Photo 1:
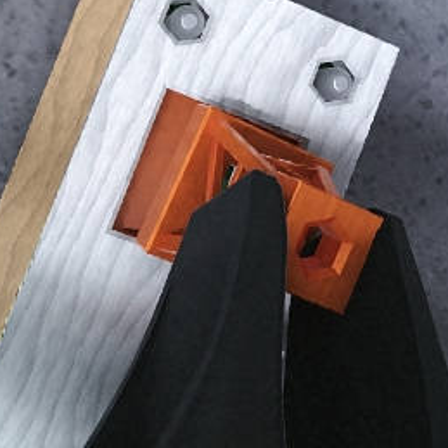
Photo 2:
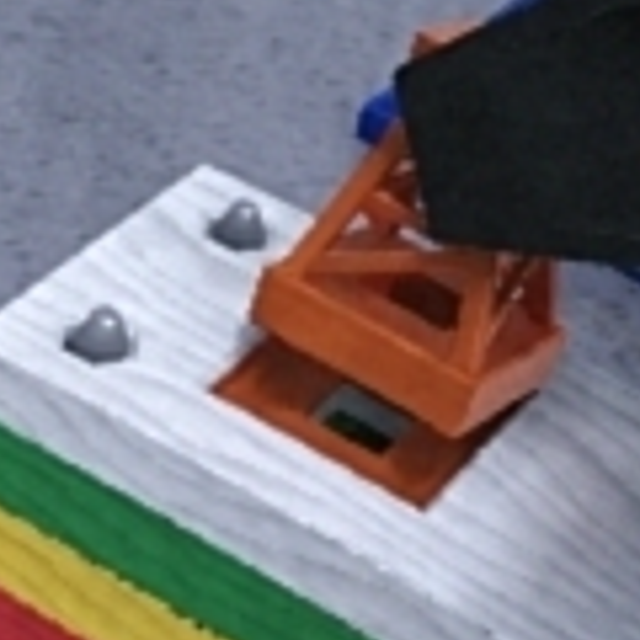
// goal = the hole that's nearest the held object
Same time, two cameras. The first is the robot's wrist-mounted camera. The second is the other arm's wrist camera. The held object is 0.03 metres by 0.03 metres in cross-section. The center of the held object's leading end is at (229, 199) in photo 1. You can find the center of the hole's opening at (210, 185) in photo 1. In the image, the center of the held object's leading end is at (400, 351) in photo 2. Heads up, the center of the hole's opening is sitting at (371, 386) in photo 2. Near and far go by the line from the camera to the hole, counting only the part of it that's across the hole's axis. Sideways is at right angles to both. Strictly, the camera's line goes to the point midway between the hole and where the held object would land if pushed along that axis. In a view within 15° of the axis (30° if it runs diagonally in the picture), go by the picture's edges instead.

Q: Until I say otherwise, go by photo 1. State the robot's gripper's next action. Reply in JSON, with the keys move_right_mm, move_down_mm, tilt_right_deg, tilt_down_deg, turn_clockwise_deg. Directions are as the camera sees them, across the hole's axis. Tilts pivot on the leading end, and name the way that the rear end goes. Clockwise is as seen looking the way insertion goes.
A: {"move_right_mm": -3.4, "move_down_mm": -2.5, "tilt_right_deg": -11, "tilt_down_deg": -5, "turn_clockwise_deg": -3}

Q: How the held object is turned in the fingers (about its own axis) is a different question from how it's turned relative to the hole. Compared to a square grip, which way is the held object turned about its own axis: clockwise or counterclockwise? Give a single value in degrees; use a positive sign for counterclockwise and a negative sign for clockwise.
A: -2
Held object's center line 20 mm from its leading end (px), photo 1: (269, 220)
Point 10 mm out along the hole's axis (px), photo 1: (217, 190)
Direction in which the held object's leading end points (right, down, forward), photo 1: [-0.39, -0.10, 0.92]
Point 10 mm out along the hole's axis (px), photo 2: (389, 323)
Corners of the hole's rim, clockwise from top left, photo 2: (196, 384), (323, 277), (535, 391), (424, 512)
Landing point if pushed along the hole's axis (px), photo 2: (393, 376)
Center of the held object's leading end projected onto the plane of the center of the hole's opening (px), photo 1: (226, 196)

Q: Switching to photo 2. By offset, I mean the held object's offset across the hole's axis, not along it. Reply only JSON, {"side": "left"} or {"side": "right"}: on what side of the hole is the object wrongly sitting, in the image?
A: {"side": "right"}

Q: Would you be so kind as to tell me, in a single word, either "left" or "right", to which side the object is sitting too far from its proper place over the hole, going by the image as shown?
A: right
